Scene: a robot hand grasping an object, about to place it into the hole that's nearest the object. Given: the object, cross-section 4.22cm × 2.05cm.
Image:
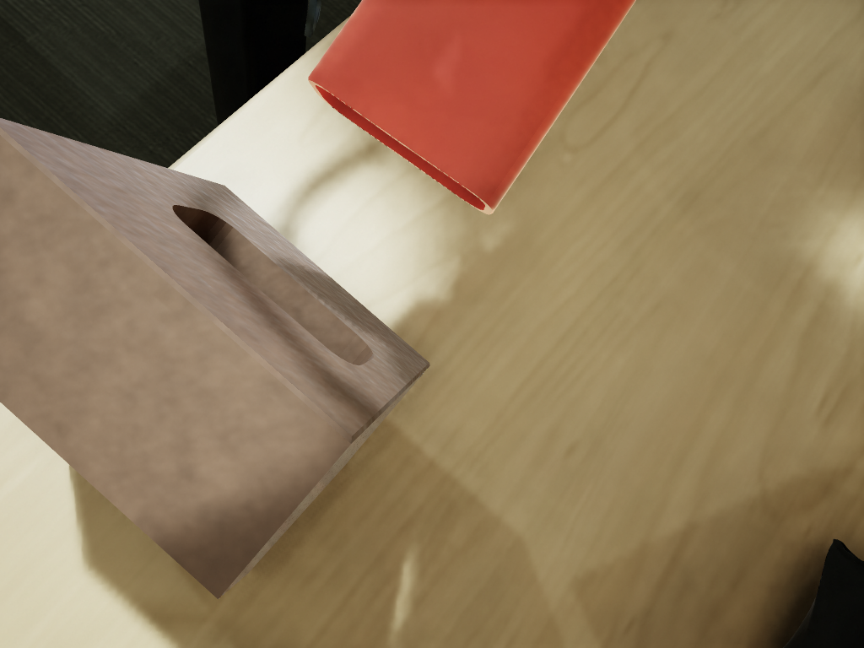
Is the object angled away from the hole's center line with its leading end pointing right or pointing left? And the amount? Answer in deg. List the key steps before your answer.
Leading end at (401, 151)
30 mm back along its center line: (491, 21)
If it were straight, that would be at (503, 25)
The difference has a component of 12.3 px left
At about 5.41 px/mm, that's 12.3 / 5.41 = 2.3 mm
Its tail end leans asin(2.3 / 30) = 4° that way, so its leading end points right
Answer: 4 degrees right

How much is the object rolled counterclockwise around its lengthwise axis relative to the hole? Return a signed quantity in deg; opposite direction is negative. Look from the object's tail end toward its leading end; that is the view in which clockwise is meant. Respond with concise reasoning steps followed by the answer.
Across its leading end, its midline runs from (311, 88) to (491, 214)
Matched to the hole, that would run from (312, 90) to (491, 213)
So it's rolled about 4° counterclockwise
Answer: 4

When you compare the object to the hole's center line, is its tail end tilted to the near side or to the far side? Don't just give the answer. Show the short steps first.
Leading end at (401, 151)
30 mm back along its center line: (491, 21)
If it were straight, that would be at (503, 25)
The difference has a component of 4.1 px to the far side
At about 1.25 px/mm, that's 4.1 / 1.25 = 3.3 mm
Its tail end leans asin(3.3 / 30) = 6° that way, so its leading end points to the near side
Answer: far side

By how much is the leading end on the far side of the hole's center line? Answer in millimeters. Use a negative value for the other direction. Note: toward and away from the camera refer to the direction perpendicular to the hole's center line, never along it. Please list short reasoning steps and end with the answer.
Leading end at (401, 151), hole at (278, 284)
Gap along the axis ≈ 36.0 mm
Pushed straight in, it lands at (285, 294)
Its miss has a component of 3.2 px to the near side
Scale that way ≈ 1.12 px/mm
Offset = 3.2 / 1.12 = 2.9 mm
Answer: -2.9

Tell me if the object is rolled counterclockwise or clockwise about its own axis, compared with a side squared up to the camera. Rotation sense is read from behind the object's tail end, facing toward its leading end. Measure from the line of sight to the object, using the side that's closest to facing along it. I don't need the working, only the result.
clockwise

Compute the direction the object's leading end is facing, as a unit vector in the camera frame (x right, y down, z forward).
[-0.57, 0.82, 0.04]

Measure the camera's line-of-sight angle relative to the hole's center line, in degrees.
77

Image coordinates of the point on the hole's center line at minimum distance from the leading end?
(391, 143)

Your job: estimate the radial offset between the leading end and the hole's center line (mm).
3.7
